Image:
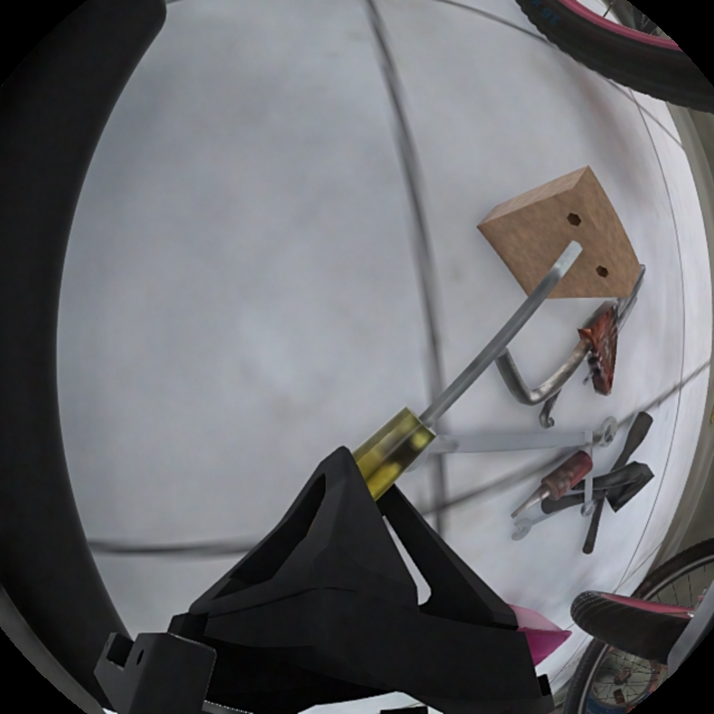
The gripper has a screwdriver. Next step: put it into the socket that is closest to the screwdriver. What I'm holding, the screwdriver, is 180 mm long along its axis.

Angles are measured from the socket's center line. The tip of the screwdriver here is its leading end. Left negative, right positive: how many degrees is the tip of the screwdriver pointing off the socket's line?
3°

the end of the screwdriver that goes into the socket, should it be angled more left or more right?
left

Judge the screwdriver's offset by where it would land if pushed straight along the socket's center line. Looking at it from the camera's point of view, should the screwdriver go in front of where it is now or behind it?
behind

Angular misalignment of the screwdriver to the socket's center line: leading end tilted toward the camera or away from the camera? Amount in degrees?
7 degrees toward

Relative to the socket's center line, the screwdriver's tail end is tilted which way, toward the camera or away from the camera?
away

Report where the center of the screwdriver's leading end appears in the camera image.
[576, 246]

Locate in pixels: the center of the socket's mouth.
[574, 219]

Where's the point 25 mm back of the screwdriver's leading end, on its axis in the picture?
[548, 285]

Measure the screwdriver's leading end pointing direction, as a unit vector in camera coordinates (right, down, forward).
[0.69, -0.72, -0.07]

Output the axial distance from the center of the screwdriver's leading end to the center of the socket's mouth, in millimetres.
20

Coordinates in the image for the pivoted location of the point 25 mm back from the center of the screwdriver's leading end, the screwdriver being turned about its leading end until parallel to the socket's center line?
[552, 283]

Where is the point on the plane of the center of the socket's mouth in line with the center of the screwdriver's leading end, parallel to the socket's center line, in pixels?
[590, 221]
